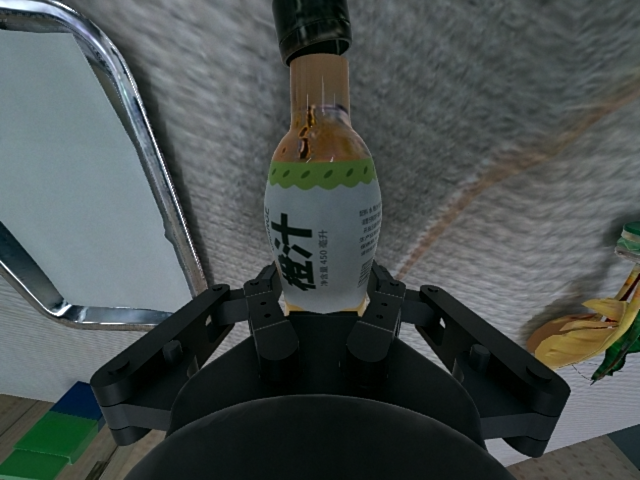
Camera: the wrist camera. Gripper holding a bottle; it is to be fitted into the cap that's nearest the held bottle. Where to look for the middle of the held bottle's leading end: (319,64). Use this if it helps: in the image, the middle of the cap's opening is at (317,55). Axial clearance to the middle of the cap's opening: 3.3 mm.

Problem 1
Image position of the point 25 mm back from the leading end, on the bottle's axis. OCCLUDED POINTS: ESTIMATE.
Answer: (320,129)
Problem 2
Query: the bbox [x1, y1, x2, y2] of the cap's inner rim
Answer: [285, 39, 349, 67]
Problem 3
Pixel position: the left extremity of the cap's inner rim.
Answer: (286,64)
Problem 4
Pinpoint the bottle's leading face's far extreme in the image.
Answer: (320,73)
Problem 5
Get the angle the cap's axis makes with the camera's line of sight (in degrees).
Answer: 76.1
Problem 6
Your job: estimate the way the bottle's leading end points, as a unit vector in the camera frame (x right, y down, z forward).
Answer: [-0.03, -0.89, -0.46]
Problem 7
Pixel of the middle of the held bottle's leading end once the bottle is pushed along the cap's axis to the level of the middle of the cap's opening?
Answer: (317,55)
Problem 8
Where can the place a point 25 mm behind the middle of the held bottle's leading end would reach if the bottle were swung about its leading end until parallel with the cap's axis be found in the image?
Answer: (329,127)
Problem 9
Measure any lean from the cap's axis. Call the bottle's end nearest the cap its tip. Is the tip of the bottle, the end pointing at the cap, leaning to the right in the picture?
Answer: Yes
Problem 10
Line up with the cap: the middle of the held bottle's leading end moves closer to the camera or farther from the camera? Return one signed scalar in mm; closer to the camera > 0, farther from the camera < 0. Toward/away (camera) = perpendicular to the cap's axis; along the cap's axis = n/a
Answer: -0.2
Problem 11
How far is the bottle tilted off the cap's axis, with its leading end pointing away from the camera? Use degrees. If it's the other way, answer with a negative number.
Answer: 2.3
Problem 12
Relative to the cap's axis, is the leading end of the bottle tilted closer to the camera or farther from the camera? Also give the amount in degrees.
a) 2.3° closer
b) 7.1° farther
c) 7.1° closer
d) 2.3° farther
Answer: d
